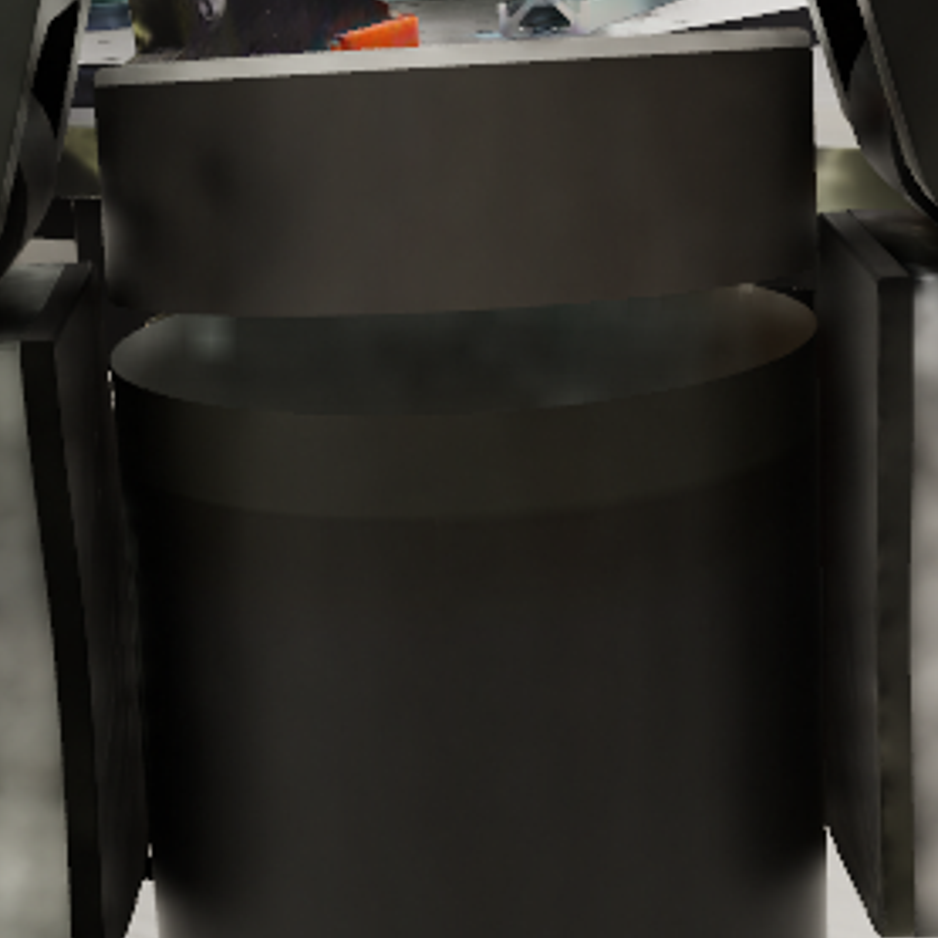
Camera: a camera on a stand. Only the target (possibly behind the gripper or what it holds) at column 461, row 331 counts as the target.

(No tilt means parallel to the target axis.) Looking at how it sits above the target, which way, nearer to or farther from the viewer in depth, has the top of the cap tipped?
Away from the viewer
